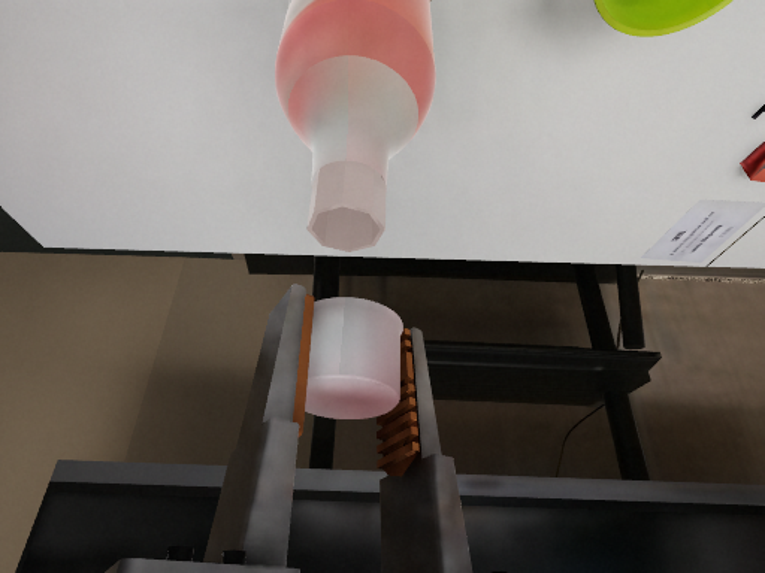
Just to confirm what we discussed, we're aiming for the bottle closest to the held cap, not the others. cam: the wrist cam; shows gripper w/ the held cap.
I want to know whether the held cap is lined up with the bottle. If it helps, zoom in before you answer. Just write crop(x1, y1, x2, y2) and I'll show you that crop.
crop(210, 150, 490, 430)
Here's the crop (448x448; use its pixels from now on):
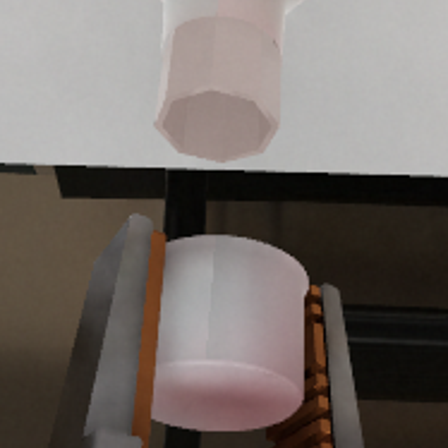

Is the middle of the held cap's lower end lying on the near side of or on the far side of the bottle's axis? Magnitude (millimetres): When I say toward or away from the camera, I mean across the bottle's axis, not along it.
Far side, 6.9 mm

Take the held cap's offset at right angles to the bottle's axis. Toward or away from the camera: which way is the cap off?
Away from the camera

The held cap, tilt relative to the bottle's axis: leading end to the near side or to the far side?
Far side

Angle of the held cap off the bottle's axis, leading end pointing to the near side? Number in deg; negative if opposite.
-5
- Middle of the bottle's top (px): [216, 126]
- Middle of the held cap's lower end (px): [221, 284]
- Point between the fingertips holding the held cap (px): [221, 278]
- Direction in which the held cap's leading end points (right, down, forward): [0.02, -0.81, 0.58]
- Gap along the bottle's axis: 30.4 mm
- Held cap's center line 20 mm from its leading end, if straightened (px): [214, 391]
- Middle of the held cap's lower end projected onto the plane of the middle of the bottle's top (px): [230, 148]
